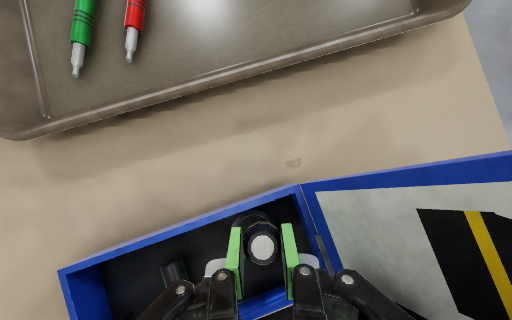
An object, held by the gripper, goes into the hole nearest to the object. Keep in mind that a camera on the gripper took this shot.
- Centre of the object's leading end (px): (262, 240)
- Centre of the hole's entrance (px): (254, 235)
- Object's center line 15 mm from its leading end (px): (262, 244)
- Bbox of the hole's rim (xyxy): [234, 214, 274, 255]
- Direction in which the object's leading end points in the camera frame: [0.03, 0.17, 0.98]
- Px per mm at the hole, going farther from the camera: 1.3
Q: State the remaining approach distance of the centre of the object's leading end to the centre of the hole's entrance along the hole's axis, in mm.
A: Can't tell exactly at this size: roughly 0 to 11 mm. A closer look would settle it.
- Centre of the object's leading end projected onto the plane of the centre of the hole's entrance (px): (262, 237)
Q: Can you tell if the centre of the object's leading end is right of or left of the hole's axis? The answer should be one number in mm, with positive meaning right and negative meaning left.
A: 6.8
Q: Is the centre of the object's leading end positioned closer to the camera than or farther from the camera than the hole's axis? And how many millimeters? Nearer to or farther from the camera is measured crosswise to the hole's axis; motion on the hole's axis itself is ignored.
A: 1.6 mm farther
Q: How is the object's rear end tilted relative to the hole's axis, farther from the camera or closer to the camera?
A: Closer
